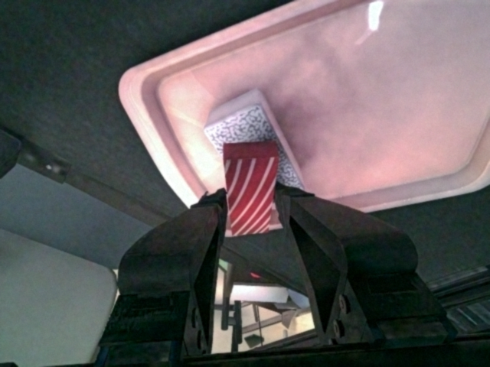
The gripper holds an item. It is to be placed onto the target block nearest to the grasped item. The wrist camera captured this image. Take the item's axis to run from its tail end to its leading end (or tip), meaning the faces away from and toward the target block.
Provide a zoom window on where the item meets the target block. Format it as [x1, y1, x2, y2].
[90, 30, 340, 280]
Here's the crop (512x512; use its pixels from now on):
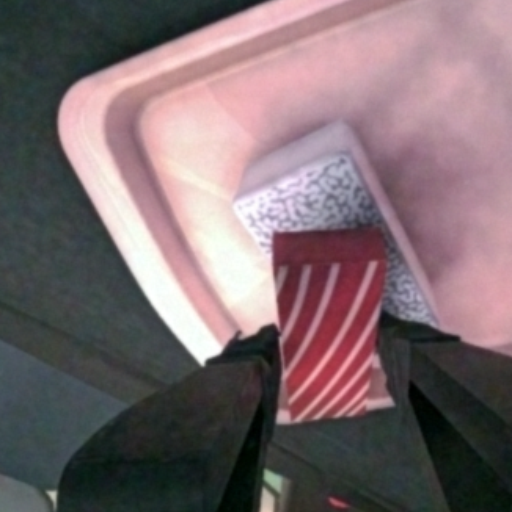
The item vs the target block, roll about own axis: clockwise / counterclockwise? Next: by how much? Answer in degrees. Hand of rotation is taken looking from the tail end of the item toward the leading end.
Clockwise, 27°
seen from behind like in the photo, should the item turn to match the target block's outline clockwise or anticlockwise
anticlockwise
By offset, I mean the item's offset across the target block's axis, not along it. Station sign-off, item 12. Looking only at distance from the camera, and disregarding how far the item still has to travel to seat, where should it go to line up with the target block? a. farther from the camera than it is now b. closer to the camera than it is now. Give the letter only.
b
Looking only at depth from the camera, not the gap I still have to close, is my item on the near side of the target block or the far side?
It's on the far side.
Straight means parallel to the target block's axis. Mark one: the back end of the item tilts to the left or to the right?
right
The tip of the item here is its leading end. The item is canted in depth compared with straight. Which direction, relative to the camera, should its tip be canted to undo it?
Away from the camera
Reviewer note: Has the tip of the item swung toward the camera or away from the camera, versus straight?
The tip has swung 13° toward the camera.
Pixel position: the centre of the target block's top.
(344,277)
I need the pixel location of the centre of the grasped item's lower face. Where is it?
(325,323)
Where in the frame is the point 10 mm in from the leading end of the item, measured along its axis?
(328,353)
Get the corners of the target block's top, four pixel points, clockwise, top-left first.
(224,207), (347,147), (443,335), (341,369)
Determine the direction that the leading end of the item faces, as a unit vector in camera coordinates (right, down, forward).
[-0.06, -0.81, 0.59]
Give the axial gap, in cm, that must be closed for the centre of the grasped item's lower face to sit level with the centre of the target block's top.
1.5 cm
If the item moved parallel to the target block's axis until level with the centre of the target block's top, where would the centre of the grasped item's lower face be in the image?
(327,290)
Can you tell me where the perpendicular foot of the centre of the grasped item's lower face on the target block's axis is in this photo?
(344,310)
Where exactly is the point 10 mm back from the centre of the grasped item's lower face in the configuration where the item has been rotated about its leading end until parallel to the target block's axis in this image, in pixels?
(324,348)
